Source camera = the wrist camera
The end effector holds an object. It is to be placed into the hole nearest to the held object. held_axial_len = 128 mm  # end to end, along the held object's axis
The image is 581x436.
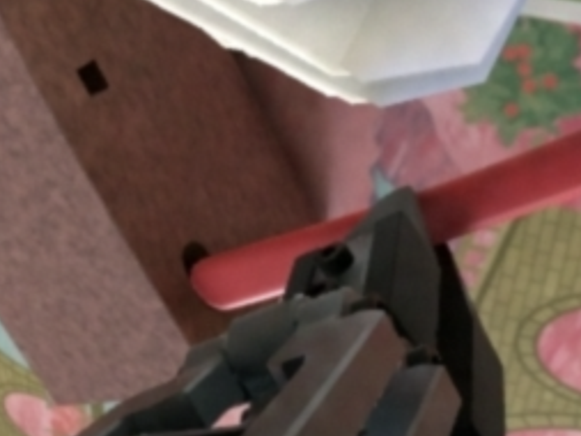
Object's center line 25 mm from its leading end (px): (274, 267)
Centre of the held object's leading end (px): (198, 289)
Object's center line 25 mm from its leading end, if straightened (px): (281, 270)
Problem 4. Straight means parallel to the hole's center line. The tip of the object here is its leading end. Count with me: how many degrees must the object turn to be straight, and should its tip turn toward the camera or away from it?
5 degrees, toward the camera.
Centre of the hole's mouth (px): (205, 276)
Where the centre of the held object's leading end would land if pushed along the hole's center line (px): (185, 292)
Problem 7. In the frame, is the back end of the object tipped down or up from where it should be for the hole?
up
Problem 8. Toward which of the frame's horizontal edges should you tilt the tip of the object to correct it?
Toward the top edge
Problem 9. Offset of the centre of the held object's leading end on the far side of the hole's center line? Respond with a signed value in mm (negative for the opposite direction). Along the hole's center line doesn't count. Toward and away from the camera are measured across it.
-9.0
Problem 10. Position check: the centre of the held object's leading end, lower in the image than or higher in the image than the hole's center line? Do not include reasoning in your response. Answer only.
Lower
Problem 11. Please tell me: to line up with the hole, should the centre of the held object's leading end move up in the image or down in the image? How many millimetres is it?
3.0 mm up
